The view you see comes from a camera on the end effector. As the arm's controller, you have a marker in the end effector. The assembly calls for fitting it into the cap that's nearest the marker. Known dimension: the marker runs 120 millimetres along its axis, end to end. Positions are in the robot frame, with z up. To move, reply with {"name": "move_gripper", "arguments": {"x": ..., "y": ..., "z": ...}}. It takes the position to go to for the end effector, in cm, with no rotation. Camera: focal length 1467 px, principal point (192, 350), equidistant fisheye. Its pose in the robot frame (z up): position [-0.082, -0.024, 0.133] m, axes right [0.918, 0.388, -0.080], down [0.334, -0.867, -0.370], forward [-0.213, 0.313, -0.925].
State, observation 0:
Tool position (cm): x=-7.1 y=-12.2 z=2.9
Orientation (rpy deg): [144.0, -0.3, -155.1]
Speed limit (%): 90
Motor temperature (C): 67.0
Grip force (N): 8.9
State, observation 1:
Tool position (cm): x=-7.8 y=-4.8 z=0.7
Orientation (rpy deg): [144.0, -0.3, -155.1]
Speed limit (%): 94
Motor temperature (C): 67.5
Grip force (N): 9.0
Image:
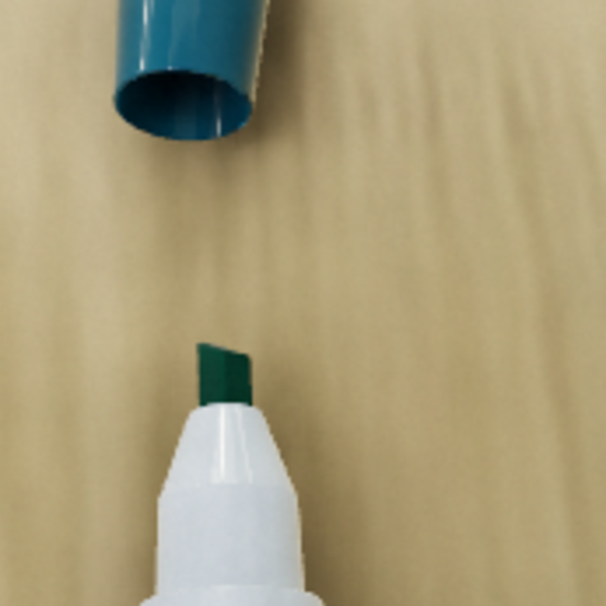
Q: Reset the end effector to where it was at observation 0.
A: {"name": "move_gripper", "arguments": {"x": -7.1, "y": -12.2, "z": 2.9}}
